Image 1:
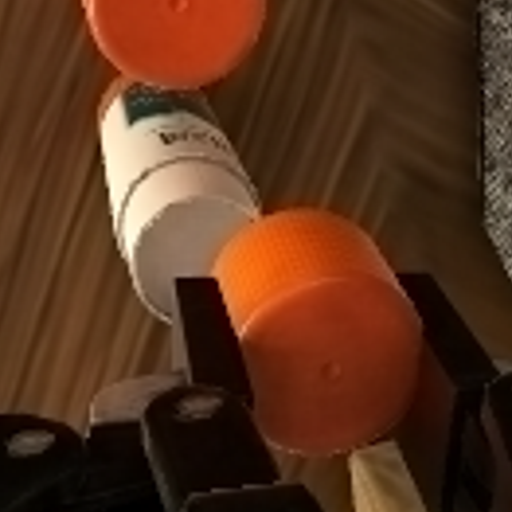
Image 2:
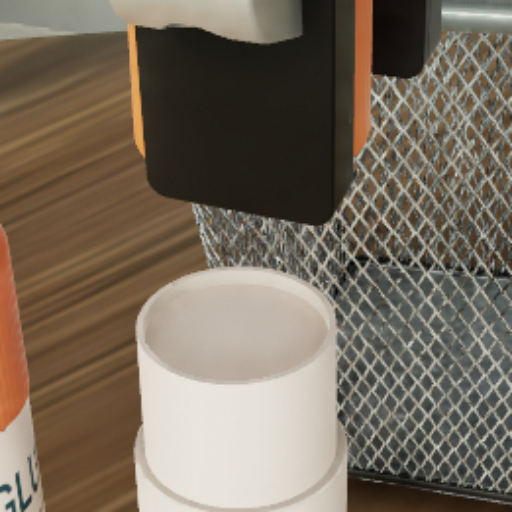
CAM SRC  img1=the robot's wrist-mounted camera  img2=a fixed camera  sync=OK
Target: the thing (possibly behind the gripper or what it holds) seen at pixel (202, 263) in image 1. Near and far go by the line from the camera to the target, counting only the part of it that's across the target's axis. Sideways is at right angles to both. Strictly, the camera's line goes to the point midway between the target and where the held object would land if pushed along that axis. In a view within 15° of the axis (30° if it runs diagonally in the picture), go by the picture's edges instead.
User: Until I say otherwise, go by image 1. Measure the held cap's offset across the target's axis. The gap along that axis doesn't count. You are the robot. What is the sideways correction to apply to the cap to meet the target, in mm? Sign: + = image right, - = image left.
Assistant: -11.8 mm

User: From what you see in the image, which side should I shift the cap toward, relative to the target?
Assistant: The left

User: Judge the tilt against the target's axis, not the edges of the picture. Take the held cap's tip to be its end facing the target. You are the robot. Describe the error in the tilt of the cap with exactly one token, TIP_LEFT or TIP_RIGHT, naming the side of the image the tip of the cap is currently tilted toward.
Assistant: TIP_RIGHT

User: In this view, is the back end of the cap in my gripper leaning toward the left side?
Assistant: Yes

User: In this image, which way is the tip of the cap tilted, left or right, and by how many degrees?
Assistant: Right, 2 degrees
